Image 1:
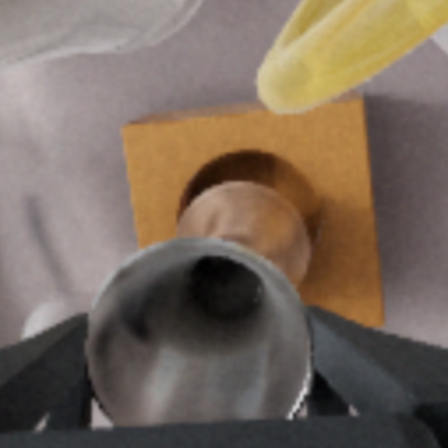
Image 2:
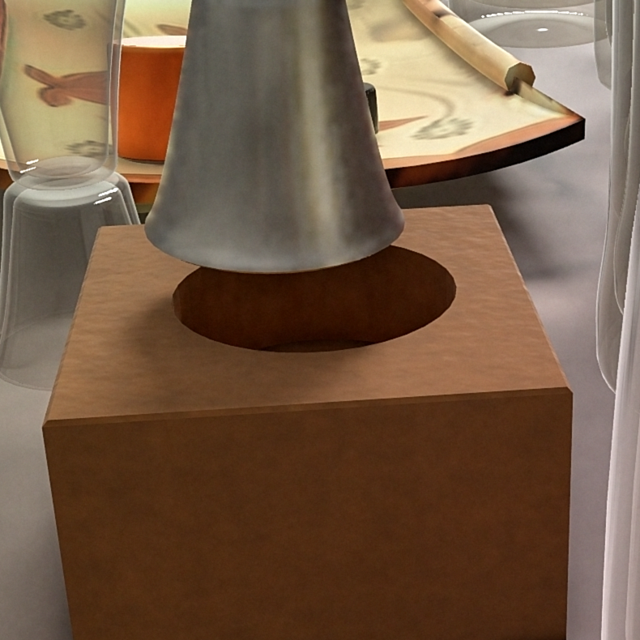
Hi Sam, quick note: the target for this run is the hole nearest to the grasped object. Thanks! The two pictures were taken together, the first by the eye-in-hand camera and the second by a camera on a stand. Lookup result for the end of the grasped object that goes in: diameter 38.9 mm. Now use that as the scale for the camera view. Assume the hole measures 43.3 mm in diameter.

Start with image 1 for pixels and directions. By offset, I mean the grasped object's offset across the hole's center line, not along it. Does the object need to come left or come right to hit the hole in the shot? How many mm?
Right, 1.3 mm

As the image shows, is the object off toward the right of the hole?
No

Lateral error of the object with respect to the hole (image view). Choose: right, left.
Left

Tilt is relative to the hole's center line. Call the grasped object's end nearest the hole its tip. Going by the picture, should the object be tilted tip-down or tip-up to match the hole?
tip-up

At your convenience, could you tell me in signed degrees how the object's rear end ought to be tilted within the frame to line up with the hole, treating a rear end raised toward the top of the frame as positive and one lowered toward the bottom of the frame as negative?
-2°

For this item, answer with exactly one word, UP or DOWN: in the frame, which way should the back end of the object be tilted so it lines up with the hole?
DOWN

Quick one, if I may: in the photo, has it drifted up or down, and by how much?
Down, 5.5 mm
